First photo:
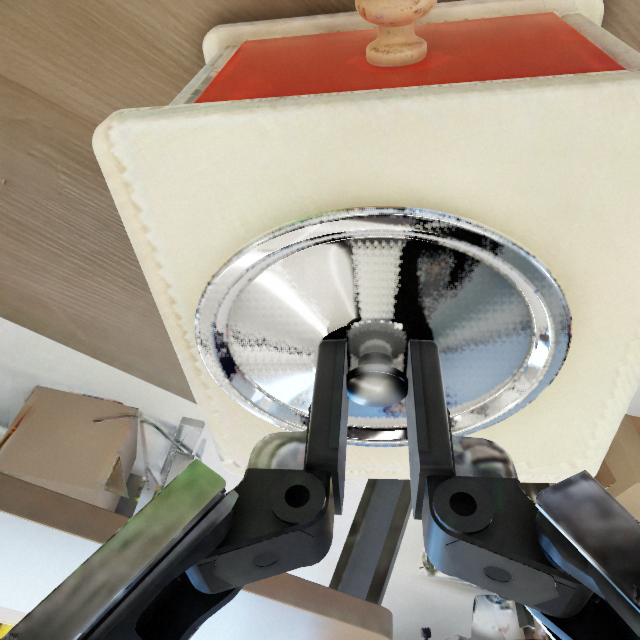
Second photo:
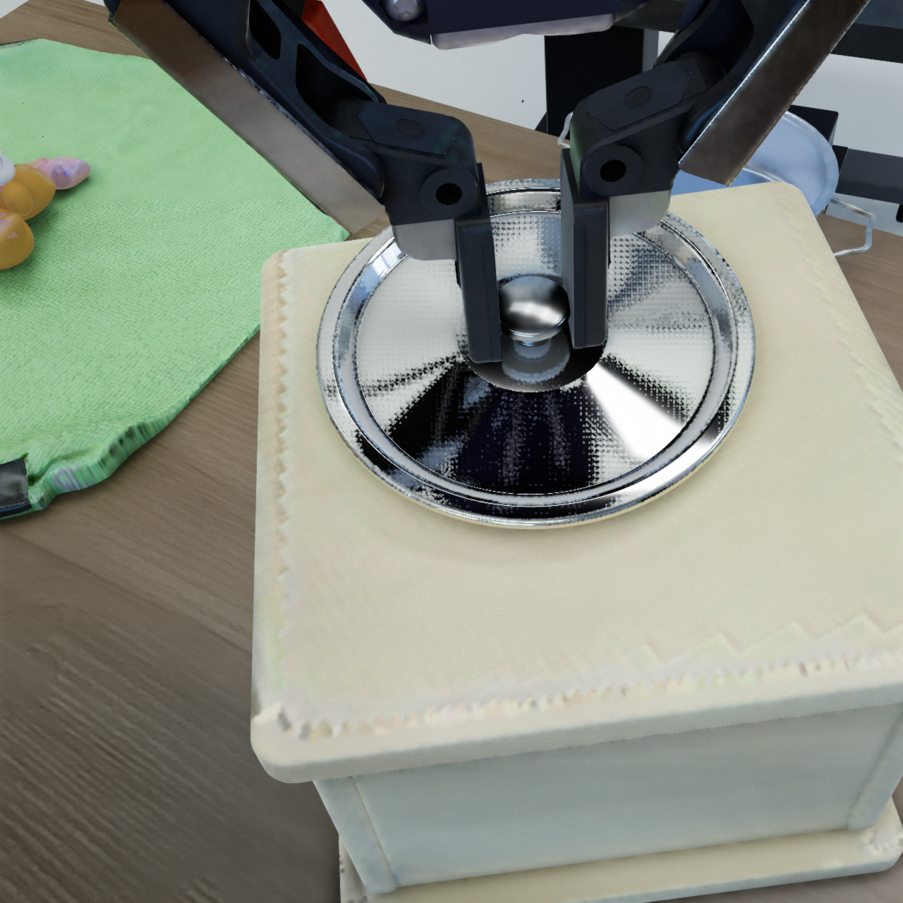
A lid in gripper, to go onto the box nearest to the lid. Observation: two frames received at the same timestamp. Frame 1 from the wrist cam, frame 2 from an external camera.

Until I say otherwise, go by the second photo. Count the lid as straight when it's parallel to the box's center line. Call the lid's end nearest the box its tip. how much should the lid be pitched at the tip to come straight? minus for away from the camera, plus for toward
+7°
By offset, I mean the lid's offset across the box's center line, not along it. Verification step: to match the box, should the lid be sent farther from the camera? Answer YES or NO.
NO
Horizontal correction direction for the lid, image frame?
right
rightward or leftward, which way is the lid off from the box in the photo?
leftward
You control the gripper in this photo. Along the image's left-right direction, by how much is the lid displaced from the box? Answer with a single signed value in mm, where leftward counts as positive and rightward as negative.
+9.0 mm
